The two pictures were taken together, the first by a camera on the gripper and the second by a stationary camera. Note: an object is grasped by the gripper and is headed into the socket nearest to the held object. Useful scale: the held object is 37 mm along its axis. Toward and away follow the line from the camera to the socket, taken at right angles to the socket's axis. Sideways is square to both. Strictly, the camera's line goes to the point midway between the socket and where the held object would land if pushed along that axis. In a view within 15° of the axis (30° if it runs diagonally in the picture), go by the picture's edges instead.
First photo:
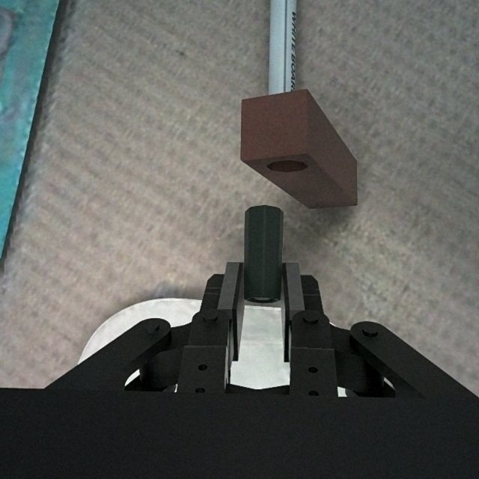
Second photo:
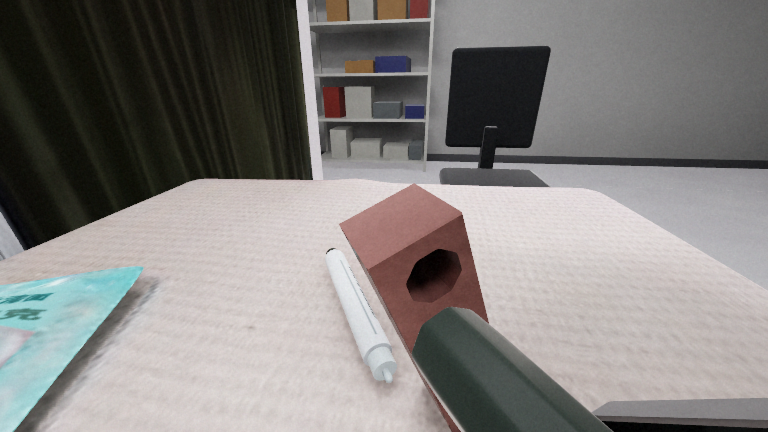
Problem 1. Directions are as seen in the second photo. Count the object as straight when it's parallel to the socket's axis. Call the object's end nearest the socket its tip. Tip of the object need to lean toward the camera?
Yes

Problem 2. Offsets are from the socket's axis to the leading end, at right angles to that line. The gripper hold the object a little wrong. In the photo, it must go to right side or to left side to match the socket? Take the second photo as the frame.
Right side

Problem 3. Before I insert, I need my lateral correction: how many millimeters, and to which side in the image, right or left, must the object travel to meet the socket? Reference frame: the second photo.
8 mm, right

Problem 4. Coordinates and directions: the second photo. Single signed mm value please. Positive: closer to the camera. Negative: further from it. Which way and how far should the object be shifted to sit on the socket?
-5

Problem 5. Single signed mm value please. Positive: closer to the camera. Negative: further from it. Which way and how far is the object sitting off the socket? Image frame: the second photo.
5

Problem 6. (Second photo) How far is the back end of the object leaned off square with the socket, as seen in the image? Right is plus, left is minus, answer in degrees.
4.8°

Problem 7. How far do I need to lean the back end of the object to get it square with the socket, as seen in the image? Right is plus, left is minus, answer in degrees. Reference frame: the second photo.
-4.8°

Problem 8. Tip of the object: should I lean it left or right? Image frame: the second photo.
Right.
